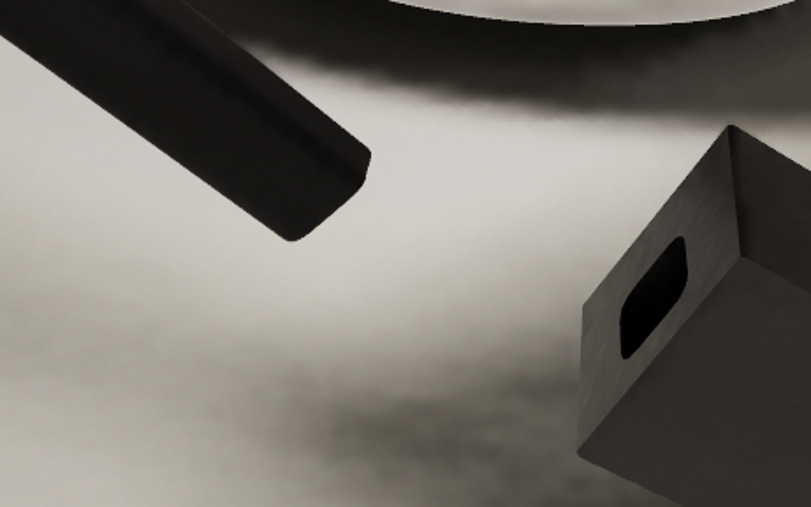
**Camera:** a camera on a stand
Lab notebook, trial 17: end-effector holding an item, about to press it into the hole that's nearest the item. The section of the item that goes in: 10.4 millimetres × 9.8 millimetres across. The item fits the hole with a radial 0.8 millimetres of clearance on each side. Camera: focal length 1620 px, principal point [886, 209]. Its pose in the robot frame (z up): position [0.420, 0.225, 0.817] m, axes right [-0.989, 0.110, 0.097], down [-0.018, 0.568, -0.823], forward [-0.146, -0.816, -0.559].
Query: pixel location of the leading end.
[336, 202]
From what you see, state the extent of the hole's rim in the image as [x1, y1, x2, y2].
[619, 236, 687, 359]
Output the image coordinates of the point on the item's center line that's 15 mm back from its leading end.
[197, 95]
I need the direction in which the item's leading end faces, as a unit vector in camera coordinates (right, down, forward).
[0.66, 0.62, 0.43]
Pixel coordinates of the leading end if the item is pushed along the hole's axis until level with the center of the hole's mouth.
[627, 351]
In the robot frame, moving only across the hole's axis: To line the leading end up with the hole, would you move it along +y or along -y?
-y
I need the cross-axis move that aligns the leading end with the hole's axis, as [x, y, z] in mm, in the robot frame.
[-2.3, -4.2, 3.5]
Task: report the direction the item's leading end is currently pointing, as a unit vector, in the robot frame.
[-0.73, 0.07, -0.68]
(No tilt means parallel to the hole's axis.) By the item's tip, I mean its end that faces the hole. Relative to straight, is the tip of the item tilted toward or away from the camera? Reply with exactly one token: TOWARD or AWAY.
AWAY
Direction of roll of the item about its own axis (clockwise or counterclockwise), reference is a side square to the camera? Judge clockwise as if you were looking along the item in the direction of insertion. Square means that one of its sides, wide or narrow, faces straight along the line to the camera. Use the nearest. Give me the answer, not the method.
Clockwise
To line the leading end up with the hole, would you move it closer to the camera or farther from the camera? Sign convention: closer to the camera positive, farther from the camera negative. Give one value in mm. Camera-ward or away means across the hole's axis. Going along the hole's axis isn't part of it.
-1.2
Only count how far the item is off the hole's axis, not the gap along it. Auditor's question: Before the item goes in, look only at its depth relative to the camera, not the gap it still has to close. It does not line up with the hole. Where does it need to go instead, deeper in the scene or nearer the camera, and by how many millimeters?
Deeper in the scene, 1.2 mm
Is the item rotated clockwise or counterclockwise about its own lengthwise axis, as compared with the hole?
Counterclockwise
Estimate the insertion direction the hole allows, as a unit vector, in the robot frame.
[-0.84, 0.01, -0.54]
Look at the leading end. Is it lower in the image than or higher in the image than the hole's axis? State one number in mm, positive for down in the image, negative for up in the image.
5.9
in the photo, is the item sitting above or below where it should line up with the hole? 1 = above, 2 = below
2
